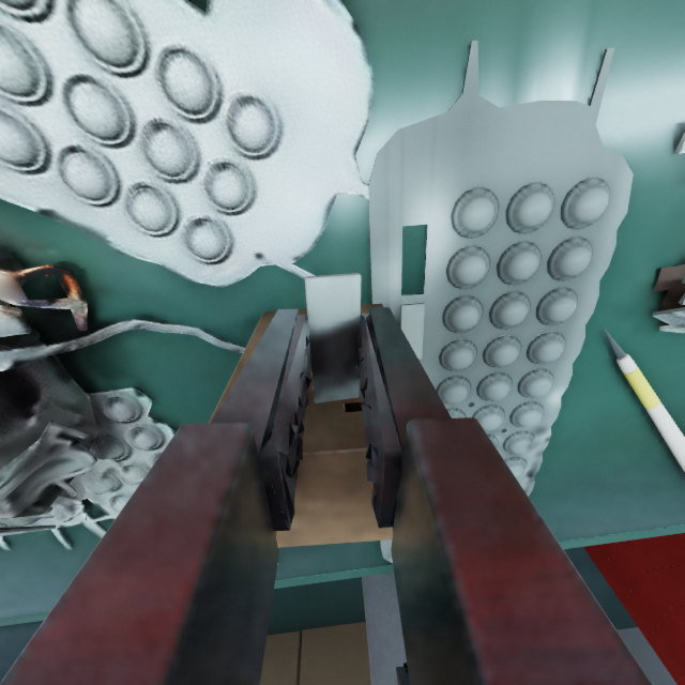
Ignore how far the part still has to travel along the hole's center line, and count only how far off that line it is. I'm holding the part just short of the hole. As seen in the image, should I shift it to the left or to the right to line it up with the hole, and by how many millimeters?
To the right, 8 mm

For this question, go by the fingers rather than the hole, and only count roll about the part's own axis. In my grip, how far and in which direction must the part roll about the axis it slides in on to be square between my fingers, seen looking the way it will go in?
10° clockwise

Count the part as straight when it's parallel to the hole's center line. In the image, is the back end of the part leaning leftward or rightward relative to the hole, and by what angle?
Rightward, 3°

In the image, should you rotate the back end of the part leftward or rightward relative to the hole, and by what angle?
Leftward, 3°

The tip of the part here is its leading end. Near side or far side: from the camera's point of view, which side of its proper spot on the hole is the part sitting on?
Near side

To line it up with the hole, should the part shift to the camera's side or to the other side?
the other side

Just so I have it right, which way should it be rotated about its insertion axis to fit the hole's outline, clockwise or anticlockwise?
Clockwise

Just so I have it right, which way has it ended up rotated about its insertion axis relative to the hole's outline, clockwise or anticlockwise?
Anticlockwise

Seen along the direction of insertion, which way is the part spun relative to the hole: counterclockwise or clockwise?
It's spun counterclockwise.
